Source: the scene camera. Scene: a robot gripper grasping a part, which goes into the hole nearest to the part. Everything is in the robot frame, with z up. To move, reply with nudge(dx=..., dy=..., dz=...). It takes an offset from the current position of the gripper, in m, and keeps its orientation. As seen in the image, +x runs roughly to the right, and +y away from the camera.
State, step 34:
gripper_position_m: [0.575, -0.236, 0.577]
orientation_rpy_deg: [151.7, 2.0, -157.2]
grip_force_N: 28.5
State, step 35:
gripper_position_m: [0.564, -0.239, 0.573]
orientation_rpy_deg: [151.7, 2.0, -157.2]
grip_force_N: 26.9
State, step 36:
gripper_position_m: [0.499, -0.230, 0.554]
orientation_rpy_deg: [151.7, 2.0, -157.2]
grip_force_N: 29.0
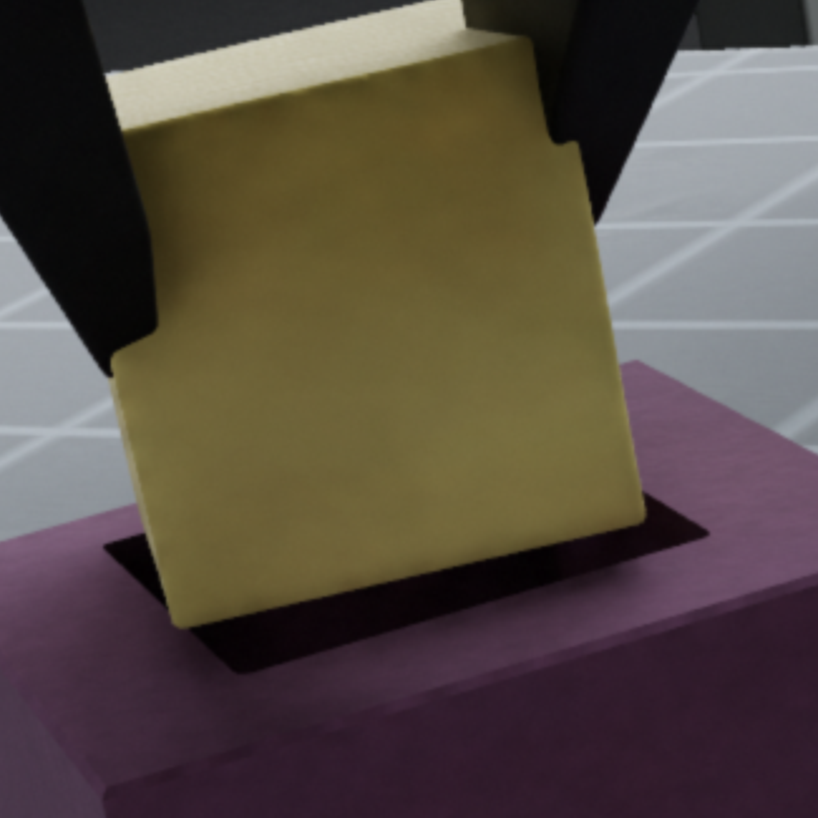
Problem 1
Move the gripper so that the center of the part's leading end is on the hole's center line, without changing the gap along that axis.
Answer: nudge(dx=0.001, dy=0.000, dz=0.000)
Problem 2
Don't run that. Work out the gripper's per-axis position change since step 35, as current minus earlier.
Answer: [-0.065, 0.009, -0.019]
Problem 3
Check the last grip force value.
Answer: 29.0 N
